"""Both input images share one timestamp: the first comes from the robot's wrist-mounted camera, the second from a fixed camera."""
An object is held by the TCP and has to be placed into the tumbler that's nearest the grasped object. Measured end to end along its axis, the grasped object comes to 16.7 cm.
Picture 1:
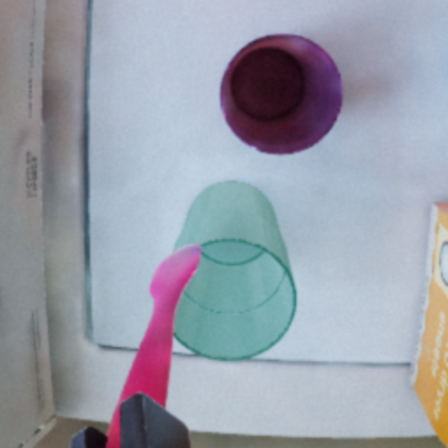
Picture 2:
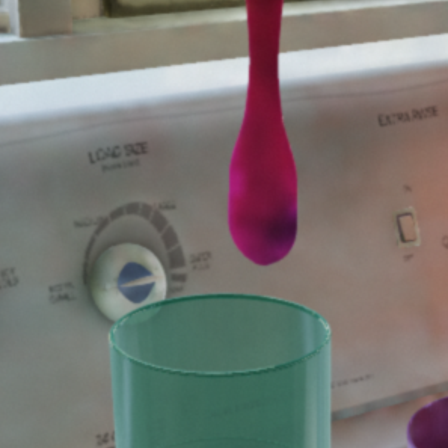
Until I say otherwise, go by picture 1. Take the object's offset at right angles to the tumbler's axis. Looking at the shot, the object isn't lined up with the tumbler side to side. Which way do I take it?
Right

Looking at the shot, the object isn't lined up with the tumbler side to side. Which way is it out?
Left

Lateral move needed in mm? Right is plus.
30.1 mm

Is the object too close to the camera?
Yes.

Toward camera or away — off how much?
30.9 mm toward the camera.

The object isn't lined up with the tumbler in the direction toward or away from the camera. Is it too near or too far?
Too near
